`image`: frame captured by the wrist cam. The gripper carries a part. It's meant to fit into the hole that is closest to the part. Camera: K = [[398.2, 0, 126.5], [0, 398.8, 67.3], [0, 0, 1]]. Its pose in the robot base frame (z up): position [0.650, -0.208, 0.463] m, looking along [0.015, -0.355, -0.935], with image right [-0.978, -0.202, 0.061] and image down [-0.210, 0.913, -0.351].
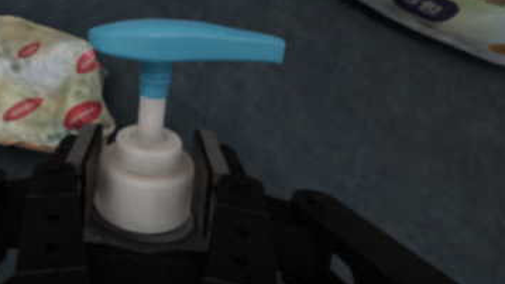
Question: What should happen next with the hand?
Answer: Tilt the part's rear end 7° right and 5° away from the camera, pivoting on its leading end. Move the part 1.1 mm left and 6.2 mm away from the camera. Then guide it straight in.

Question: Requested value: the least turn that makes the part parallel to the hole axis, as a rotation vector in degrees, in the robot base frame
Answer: [4, -4, -6]

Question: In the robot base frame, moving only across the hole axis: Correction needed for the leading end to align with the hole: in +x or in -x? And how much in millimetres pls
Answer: +x, 0.5 mm

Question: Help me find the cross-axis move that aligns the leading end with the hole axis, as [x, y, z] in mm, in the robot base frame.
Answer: [0.5, -3.3, -5.3]
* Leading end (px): (142, 202)
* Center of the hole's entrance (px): (138, 205)
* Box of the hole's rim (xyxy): [93, 182, 183, 235]
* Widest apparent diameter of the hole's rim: 93 px
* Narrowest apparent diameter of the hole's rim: 48 px
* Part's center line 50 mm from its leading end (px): (155, 75)
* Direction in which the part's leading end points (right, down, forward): [-0.08, 0.96, 0.26]
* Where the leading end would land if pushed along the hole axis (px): (139, 214)
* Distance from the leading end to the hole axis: 6.3 mm
